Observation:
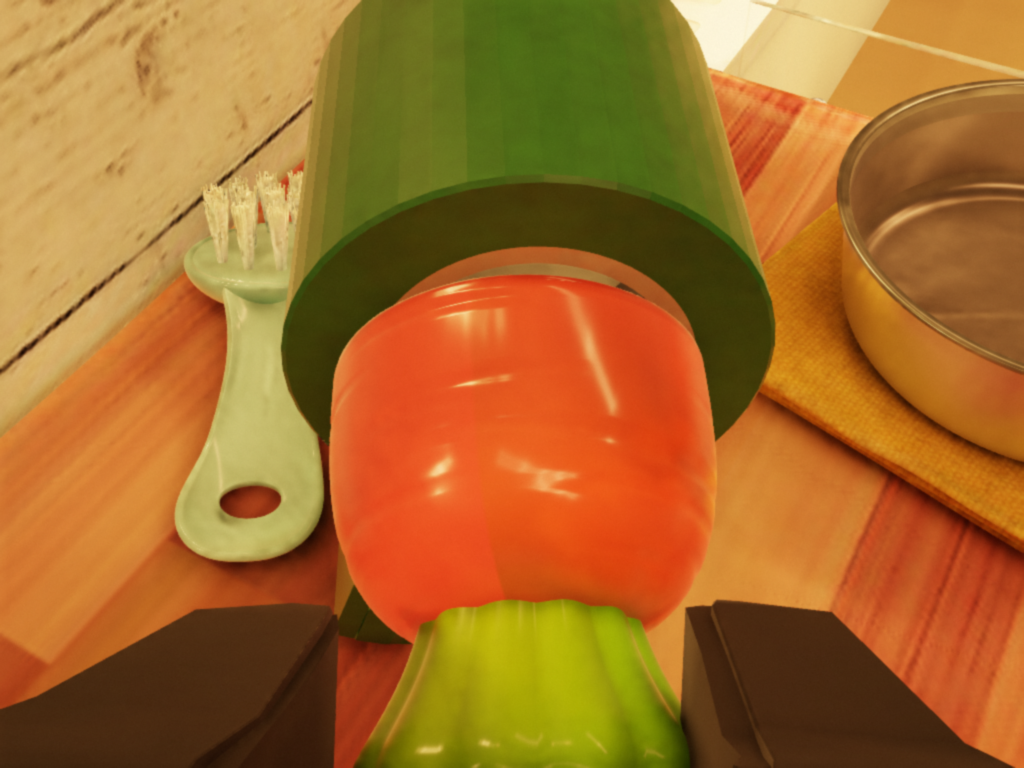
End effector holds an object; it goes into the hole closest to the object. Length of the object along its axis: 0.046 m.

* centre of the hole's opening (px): [529, 371]
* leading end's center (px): [514, 380]
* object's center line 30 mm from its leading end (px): [528, 680]
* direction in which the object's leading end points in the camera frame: [-0.04, -0.87, 0.50]
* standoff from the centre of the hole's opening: 22.7 mm
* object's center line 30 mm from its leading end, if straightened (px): [530, 656]
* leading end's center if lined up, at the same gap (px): [539, 517]
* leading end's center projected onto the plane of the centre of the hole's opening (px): [506, 228]

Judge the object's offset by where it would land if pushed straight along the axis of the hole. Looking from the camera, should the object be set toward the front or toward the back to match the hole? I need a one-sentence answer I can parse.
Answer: It should be set toward the back.

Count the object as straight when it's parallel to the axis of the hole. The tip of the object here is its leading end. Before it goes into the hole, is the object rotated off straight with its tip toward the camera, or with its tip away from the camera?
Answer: It's rotated with its tip toward the camera.

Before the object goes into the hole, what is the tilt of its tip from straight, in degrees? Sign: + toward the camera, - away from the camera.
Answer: +11°
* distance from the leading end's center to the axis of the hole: 24.9 mm
